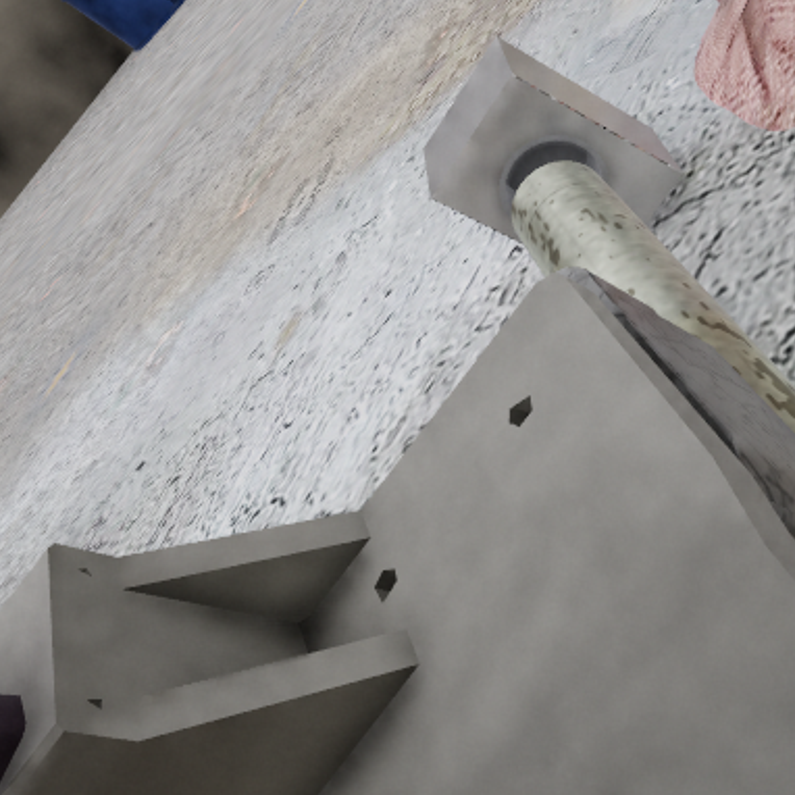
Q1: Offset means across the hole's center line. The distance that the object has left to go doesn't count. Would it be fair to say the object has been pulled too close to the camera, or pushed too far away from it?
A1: pulled
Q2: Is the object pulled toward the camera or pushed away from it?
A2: pulled
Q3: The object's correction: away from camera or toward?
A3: Away from the camera.
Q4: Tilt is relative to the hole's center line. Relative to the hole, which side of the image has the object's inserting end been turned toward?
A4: Left
